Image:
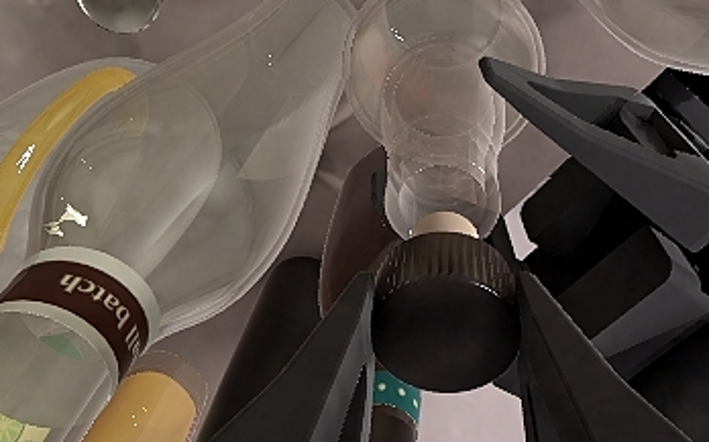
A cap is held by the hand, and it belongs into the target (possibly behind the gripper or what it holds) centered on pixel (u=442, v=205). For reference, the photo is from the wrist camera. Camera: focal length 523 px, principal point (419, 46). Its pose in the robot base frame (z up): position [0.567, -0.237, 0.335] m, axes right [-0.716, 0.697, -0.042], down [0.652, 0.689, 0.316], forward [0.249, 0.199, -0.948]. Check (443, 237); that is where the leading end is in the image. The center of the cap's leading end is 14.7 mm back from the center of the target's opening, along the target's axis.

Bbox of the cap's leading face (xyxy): [410, 208, 477, 264]
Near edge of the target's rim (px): (442, 166)
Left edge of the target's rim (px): (397, 205)
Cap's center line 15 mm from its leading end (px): (444, 287)
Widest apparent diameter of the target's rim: 90 px
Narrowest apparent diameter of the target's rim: 76 px
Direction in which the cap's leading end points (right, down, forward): [0.03, -0.33, 0.94]
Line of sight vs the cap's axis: 39.3 deg
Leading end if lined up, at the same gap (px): (442, 244)
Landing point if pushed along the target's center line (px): (443, 198)
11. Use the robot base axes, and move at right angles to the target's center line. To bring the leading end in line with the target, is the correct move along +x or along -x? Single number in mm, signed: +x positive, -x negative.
+1.7
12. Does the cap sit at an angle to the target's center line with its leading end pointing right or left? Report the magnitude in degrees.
0.5 deg left
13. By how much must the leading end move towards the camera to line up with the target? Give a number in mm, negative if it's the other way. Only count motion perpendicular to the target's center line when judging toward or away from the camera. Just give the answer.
-2.1
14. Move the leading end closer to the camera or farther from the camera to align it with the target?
Farther
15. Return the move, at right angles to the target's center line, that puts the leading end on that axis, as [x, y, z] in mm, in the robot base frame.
[1.7, 1.2, 0.0]
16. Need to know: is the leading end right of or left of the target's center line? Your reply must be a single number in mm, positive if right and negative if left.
+0.4
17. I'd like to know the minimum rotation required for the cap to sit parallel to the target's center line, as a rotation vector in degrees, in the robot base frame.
[1, 0, 0]
